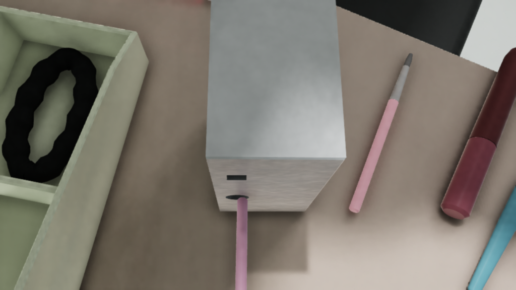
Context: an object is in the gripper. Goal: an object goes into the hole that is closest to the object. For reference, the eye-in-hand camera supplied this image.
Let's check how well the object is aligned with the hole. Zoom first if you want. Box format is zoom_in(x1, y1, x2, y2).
zoom_in(190, 170, 290, 270)
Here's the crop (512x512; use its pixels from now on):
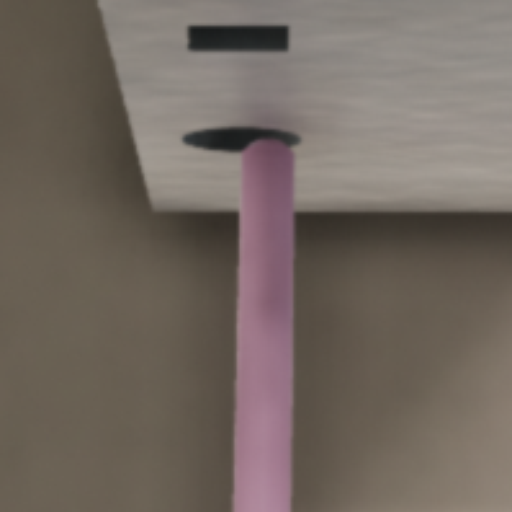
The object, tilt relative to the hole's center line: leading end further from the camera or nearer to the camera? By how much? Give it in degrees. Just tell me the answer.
10 degrees further
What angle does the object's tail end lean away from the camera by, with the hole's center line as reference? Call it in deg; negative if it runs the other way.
-10
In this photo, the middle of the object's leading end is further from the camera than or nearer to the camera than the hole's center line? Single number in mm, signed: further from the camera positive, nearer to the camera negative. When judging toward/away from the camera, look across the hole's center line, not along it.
-4
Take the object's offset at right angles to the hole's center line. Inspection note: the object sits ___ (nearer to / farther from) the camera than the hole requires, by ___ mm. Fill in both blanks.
Nearer to, 4 mm
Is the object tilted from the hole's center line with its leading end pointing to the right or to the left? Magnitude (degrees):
1 degree right
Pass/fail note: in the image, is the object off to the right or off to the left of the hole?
Off to the right
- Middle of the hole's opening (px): (242, 139)
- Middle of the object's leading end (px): (268, 145)
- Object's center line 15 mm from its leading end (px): (265, 322)
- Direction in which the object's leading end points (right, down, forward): [0.00, -0.88, 0.48]
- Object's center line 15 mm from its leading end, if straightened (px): (266, 329)
